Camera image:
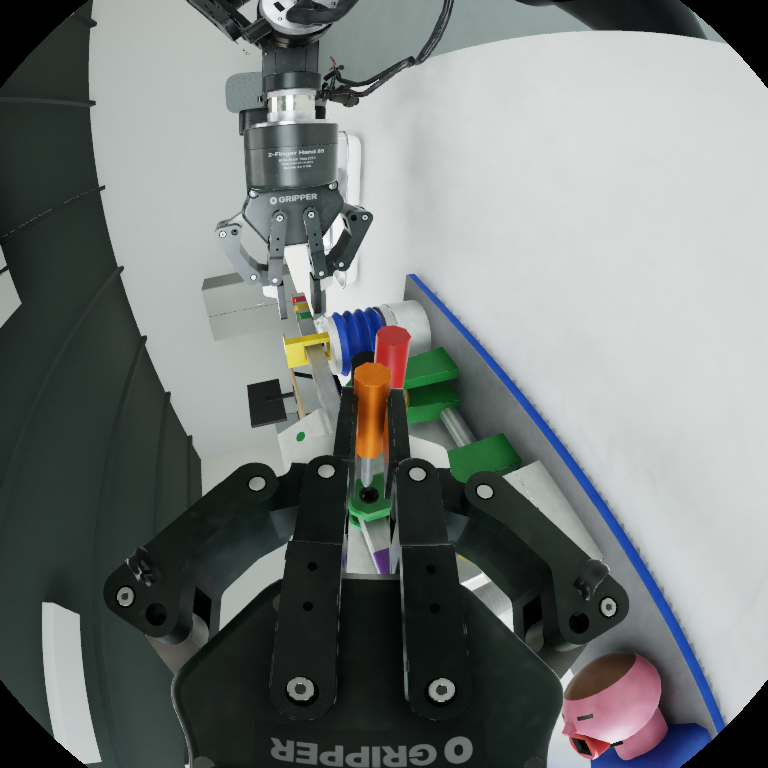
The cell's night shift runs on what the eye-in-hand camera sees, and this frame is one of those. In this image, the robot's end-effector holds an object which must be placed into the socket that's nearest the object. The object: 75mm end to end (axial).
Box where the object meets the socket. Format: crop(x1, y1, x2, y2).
crop(330, 460, 430, 560)
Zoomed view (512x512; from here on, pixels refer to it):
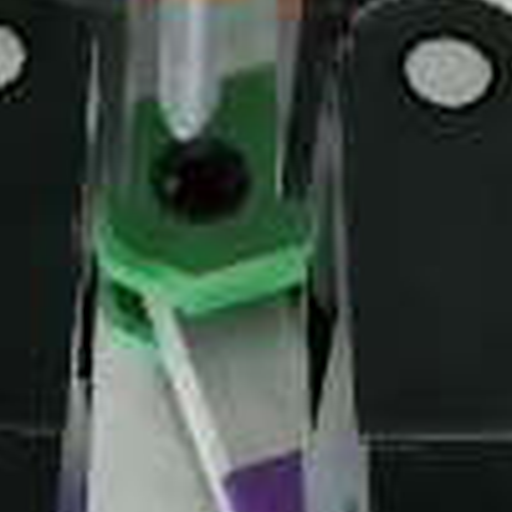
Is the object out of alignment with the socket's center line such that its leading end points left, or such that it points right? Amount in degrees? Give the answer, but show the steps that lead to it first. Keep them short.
Leading end at [186, 127]
20 mm back along its center line: [192, 16]
If it were straight, that would be at [193, 27]
The difference has a component of 1.9 px left
At about 10.89 px/mm, that's 1.9 / 10.89 = 0.2 mm
Its rear end leans asin(0.2 / 20) = 1° that way, so its leading end points right
Final answer: 1 deg right
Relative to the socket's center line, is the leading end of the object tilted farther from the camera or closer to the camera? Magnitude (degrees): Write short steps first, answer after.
If it were straight, the object would be seen about 28° from end-on
It's seen about 31° from end-on
Its rear end leans 31 - 28 = 3° farther from the camera, so its leading end points closer to the camera
Final answer: 3 deg closer
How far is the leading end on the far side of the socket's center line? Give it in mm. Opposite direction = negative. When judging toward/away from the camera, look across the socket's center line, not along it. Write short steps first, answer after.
Leading end at [186, 127], socket at [199, 179]
Gap along the axis ≈ 7.4 mm
Pushed straight in, it lands at [184, 160]
Its miss has a component of 18.1 px farther from the camera
Scale that way ≈ 8.42 px/mm
Offset = 18.1 / 8.42 = 2.1 mm
Final answer: 2.1
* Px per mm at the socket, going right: 9.6
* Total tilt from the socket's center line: 3 deg
